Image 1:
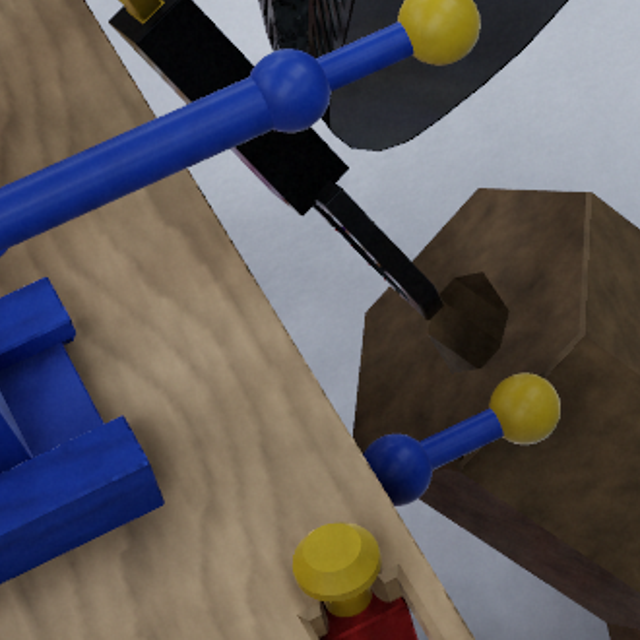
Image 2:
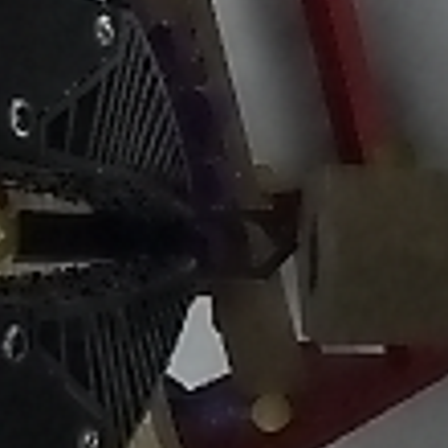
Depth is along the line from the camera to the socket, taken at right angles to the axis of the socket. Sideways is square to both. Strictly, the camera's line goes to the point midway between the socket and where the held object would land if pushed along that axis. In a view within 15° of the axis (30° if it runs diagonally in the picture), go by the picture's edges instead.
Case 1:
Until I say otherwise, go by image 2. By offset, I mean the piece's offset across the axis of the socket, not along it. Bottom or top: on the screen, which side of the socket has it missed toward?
top
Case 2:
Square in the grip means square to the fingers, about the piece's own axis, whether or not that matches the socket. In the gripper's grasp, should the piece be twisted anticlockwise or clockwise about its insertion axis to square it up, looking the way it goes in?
Clockwise
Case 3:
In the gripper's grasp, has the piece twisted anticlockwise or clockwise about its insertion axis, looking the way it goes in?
Anticlockwise
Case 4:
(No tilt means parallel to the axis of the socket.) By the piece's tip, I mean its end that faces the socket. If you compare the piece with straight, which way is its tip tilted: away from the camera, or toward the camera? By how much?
Away from the camera, 9 degrees
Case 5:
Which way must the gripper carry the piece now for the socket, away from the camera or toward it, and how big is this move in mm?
Toward the camera, 1.6 mm.
